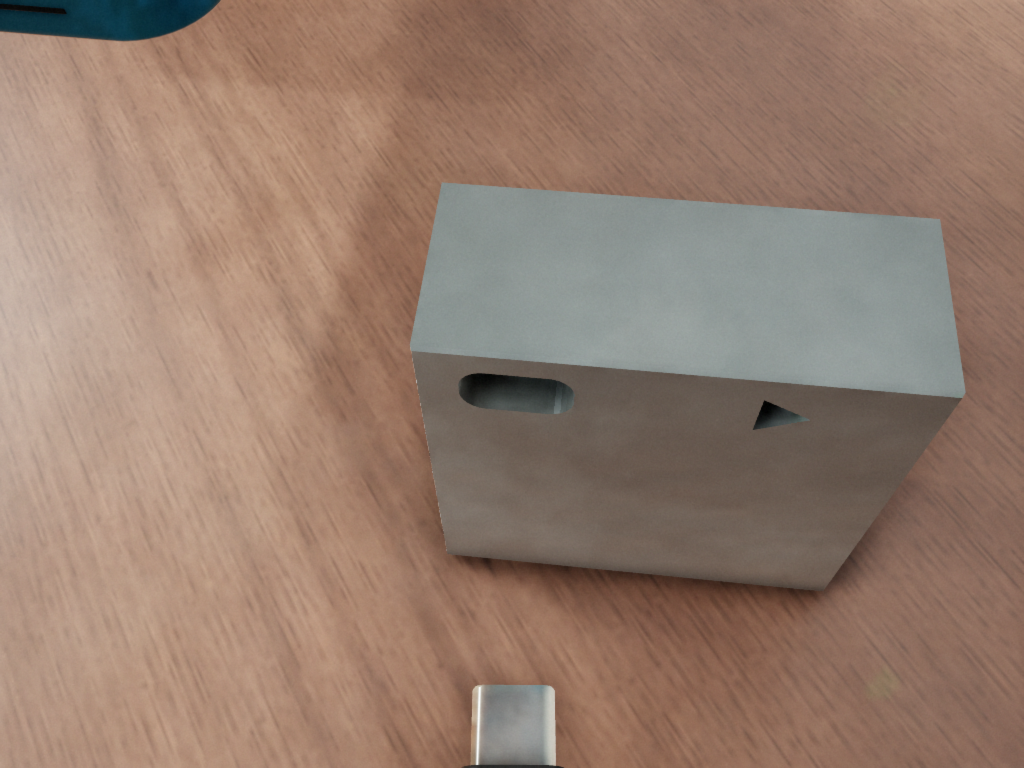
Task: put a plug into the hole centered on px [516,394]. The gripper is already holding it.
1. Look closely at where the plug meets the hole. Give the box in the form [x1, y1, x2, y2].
[230, 220, 770, 760]
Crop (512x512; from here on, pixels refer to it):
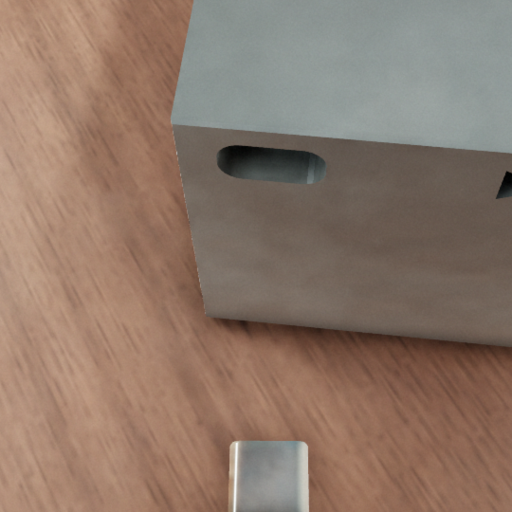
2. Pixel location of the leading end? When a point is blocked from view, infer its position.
x=268, y=443
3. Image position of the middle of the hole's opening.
x=271, y=165
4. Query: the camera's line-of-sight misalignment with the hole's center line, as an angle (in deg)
59°
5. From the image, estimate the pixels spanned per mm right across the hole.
9.2
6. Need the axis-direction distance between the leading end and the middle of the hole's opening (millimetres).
26.0 mm
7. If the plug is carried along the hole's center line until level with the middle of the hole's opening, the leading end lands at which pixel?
x=292, y=227
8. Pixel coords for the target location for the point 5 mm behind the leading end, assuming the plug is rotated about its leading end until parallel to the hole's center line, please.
x=263, y=491
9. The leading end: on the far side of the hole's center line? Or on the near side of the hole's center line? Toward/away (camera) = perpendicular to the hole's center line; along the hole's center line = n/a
Far side
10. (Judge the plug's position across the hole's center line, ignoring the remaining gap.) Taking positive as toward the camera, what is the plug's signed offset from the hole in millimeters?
-14.0 mm
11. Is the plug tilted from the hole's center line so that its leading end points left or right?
Left
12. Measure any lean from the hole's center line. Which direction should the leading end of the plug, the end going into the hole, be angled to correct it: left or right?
right
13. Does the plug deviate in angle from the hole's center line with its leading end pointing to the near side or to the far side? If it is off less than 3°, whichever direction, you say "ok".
ok
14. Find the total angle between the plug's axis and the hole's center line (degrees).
6°
